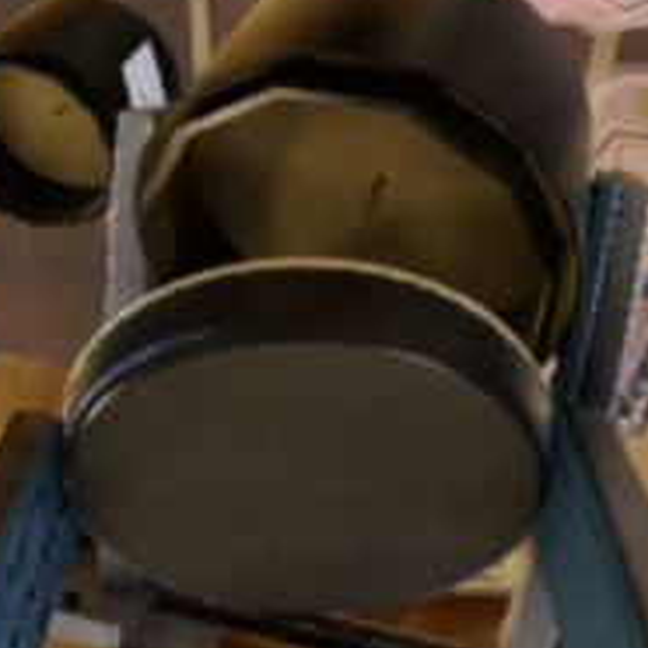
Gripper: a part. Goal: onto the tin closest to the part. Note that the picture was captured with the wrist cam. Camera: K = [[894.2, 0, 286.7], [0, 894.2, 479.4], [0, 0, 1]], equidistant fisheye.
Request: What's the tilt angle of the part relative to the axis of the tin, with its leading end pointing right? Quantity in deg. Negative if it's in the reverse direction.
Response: -15

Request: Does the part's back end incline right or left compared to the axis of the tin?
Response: Right

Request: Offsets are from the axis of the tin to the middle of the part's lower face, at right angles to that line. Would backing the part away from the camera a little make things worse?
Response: Yes
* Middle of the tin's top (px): [336, 284]
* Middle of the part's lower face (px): [307, 443]
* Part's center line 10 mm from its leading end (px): [306, 503]
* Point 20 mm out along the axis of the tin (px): [294, 389]
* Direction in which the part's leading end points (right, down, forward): [0.03, -0.81, 0.58]
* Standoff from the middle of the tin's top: 13.9 mm
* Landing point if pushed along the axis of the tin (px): [333, 373]
